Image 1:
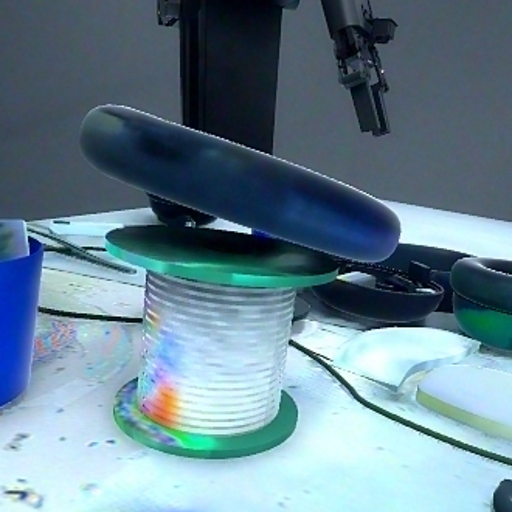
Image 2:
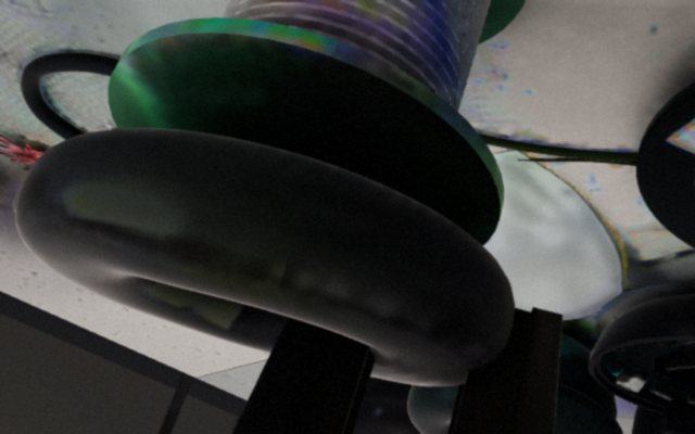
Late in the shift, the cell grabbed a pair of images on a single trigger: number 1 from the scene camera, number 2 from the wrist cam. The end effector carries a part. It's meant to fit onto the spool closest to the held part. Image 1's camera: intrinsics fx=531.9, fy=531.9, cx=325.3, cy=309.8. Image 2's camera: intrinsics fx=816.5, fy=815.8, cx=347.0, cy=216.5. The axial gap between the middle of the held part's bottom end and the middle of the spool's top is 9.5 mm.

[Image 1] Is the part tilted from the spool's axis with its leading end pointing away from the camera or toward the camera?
toward
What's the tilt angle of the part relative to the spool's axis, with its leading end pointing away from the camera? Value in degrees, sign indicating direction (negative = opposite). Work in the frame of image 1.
-4
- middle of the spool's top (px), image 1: (227, 247)
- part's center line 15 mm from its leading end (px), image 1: (254, 174)
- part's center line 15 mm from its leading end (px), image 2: (256, 303)
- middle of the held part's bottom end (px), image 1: (240, 219)
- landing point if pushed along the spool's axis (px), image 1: (236, 248)
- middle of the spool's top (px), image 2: (300, 172)
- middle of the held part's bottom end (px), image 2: (281, 223)
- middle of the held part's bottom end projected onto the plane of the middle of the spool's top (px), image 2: (297, 179)
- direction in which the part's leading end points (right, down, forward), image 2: [0.26, -0.93, 0.25]
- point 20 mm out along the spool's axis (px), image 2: (263, 269)
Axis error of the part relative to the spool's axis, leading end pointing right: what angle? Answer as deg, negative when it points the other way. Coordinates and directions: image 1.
-11
